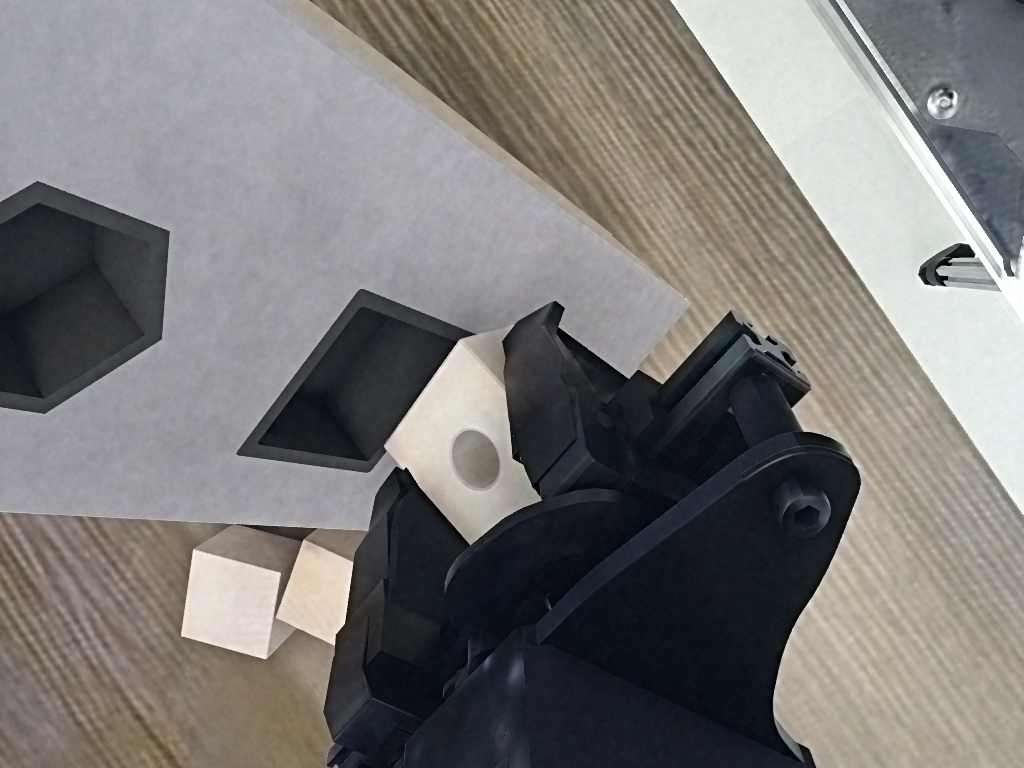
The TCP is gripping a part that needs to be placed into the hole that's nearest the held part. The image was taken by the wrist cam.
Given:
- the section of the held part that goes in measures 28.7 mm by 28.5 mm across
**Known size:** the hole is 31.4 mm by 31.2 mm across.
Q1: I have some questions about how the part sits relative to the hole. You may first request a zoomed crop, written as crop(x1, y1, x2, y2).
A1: crop(200, 30, 720, 550)
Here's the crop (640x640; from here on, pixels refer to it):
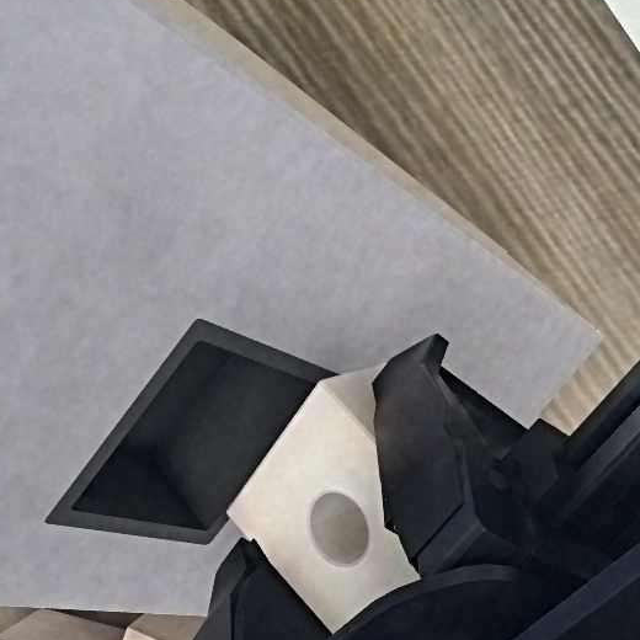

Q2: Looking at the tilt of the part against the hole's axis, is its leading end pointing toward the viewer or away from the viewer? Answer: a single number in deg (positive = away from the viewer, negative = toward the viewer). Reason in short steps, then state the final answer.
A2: If it were straight, the part would be seen about 59° from end-on
It's seen about 71° from end-on
Its back end leans 71 - 59 = 12° away from the viewer, so its leading end points toward the viewer
=> -12

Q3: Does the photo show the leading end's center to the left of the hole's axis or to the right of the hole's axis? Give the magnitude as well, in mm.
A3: Right, 16.0 mm

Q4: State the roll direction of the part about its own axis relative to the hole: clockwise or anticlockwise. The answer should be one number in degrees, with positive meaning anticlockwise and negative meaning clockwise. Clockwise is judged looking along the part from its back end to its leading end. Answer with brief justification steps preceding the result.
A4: Across its leading end, its midline runs from (287, 489) to (379, 358)
Matched to the hole, that would run from (269, 493) to (395, 357)
So it's rolled about 20° anticlockwise
=> 20

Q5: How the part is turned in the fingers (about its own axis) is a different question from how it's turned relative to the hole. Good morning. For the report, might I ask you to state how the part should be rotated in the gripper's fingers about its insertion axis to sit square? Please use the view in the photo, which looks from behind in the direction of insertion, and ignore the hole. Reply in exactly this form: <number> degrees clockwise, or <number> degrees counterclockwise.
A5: 9 degrees clockwise

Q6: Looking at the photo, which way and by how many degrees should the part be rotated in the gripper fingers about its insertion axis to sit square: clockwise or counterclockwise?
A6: clockwise, 9°

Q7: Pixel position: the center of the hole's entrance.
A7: (203, 444)

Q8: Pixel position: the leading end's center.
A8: (331, 426)

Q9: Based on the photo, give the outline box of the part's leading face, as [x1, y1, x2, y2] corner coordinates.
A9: [223, 344, 434, 512]

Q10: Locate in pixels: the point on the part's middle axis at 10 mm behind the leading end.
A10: (374, 475)

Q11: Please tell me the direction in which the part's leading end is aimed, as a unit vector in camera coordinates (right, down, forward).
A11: [-0.64, -0.71, 0.29]

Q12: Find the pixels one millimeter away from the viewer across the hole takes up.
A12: 3.8

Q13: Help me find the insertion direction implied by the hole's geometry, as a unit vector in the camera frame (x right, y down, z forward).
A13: [-0.61, -0.63, 0.48]

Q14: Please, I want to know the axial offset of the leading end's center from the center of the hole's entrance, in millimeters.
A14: 11.7 mm

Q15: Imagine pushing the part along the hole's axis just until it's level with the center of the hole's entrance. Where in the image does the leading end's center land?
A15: (286, 378)

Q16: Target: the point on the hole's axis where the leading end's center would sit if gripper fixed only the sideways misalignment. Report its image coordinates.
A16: (245, 495)

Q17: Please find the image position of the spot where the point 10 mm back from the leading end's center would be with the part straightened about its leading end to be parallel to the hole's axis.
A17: (371, 470)
